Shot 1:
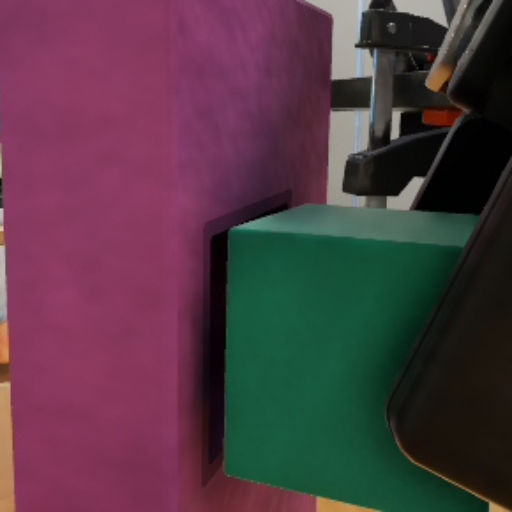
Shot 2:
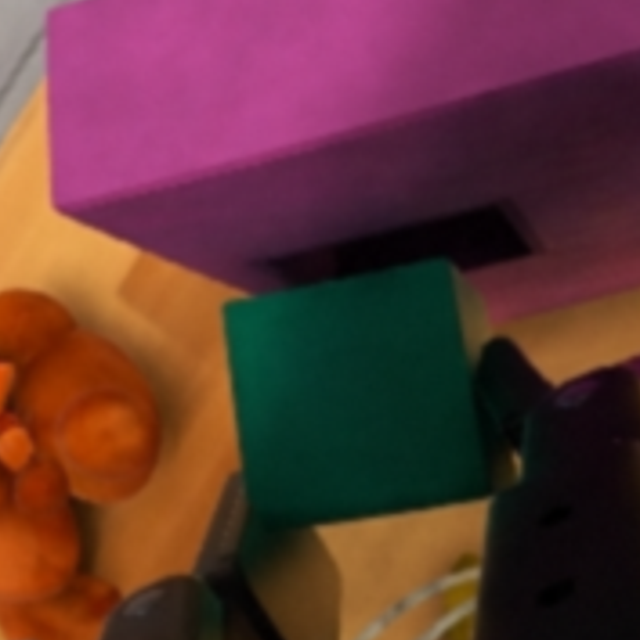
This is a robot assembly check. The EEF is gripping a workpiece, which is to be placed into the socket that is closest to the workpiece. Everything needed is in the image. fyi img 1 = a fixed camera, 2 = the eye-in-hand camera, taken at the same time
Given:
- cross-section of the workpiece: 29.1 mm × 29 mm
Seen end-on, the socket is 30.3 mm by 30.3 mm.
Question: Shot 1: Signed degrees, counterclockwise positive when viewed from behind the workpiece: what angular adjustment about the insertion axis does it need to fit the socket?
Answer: +3

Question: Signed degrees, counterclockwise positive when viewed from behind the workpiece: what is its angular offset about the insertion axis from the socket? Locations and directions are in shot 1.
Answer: -3

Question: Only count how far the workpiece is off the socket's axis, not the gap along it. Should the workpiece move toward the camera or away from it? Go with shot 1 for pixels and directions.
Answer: away
